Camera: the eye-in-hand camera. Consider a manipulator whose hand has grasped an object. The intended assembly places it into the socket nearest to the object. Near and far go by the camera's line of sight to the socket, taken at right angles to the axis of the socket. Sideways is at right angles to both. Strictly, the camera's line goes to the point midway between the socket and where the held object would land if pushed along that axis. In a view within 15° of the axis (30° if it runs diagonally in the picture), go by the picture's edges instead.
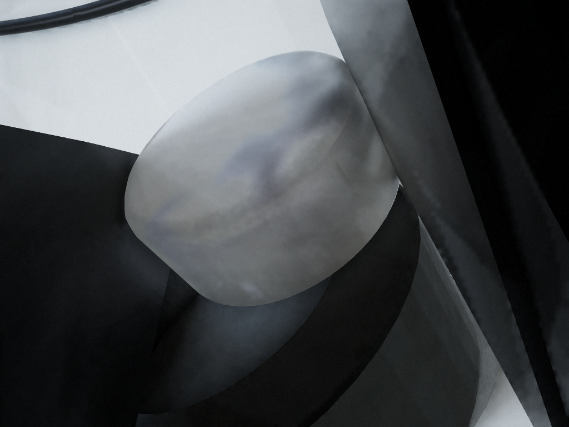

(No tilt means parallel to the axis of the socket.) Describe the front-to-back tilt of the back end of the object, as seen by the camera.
Leaning toward the camera

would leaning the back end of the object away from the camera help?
yes

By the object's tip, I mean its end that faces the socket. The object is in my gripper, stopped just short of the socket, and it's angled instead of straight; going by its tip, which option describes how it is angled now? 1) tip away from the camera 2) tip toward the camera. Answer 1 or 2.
1

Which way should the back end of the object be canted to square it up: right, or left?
It should be canted right.

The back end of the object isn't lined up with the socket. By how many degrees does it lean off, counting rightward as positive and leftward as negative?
-4°

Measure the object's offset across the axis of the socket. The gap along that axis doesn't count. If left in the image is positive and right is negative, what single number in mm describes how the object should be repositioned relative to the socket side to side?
+18.7 mm

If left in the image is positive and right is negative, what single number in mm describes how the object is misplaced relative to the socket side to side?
-18.7 mm

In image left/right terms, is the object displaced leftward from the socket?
No
